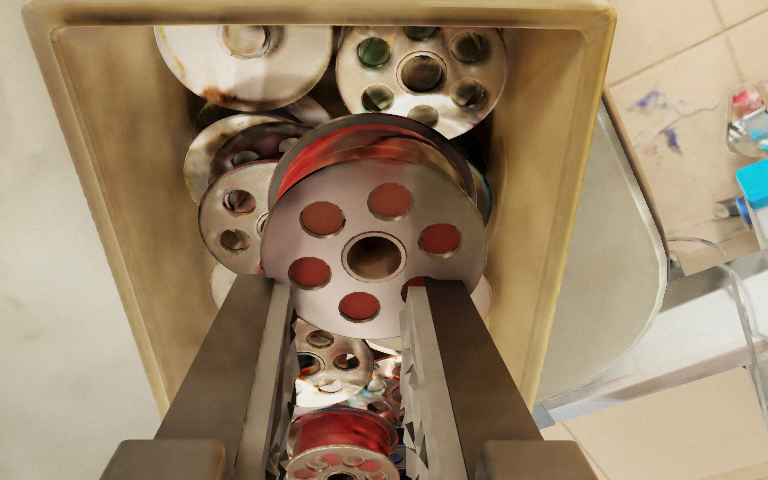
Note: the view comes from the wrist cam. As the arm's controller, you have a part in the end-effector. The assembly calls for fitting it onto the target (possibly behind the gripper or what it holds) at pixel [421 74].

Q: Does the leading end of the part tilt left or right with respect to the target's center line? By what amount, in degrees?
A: 1.6° left
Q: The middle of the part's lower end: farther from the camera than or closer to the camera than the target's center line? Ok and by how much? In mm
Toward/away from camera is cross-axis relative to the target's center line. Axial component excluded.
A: 2.9 mm farther
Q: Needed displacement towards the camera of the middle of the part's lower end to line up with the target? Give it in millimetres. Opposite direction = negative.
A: 2.9
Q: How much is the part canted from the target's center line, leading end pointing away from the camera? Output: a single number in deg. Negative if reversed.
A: 5.5
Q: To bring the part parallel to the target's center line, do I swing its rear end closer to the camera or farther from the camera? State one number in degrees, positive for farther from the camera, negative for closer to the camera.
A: 5.5
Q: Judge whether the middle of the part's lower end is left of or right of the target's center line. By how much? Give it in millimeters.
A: 7.4 mm left
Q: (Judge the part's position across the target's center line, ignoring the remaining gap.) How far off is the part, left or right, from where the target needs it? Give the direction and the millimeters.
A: 7.4 mm left
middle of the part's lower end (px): (372, 204)
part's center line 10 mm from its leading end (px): (374, 252)
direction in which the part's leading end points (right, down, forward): [-0.03, -0.60, 0.80]
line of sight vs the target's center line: 30.4°
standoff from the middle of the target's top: 26.7 mm
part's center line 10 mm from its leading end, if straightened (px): (372, 258)
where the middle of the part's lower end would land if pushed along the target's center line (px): (373, 92)
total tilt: 5.7°
